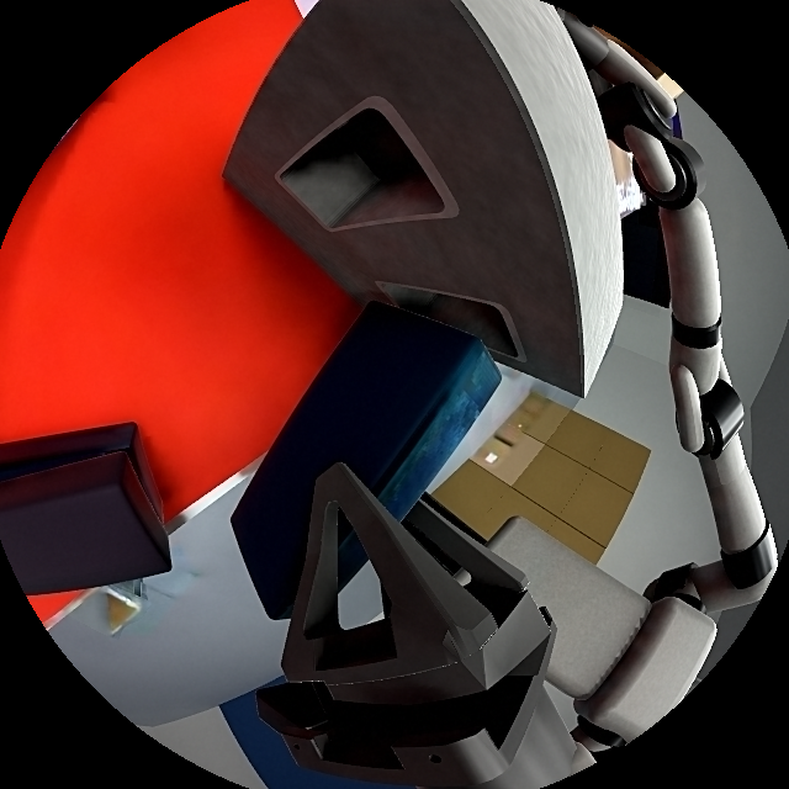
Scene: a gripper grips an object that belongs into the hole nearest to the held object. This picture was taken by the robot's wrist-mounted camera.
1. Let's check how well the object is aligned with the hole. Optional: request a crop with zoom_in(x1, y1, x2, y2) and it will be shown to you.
zoom_in(180, 130, 650, 600)
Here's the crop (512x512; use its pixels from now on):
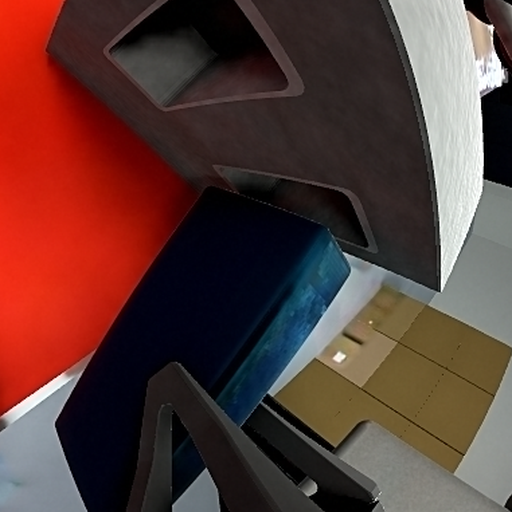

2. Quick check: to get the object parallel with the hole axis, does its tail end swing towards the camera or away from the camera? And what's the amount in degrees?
4° towards

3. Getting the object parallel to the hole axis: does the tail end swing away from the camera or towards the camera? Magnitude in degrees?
4° towards

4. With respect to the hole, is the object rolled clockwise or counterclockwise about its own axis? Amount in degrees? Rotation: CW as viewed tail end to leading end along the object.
1° clockwise
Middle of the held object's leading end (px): [276, 219]
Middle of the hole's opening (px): [288, 202]
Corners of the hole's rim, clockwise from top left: [216, 167], [347, 192], [370, 250], [253, 209]
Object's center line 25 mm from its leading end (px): [243, 267]
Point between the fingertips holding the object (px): [195, 379]
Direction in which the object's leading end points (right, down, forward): [0.57, -0.82, -0.01]
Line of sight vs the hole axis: 68°
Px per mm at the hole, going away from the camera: 0.8
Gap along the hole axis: 9.5 mm
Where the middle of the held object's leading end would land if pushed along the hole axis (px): [288, 203]
